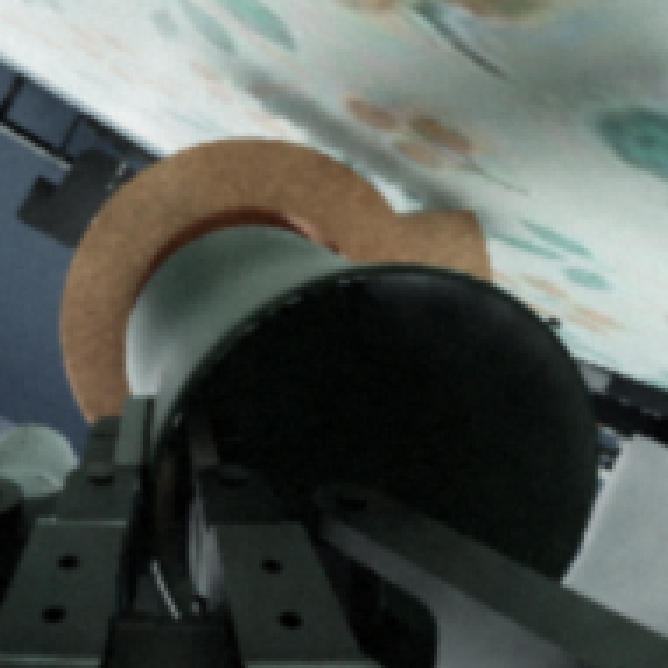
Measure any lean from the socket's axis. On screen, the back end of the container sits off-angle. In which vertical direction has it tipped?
Down

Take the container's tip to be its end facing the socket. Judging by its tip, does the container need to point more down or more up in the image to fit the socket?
down

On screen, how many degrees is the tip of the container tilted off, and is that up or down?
4°, up

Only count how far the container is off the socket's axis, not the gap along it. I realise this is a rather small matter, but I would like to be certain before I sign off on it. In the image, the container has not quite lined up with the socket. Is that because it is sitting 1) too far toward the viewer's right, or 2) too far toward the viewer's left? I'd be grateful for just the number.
2

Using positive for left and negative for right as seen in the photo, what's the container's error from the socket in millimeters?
+4 mm

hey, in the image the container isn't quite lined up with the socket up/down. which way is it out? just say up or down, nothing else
down

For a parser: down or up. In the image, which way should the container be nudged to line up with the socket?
up

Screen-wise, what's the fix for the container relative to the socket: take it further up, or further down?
Take it further up on the screen.

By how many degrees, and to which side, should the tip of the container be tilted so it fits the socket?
3° to the right

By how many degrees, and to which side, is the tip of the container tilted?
3° to the left

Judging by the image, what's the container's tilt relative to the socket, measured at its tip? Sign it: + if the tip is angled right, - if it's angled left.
-3°
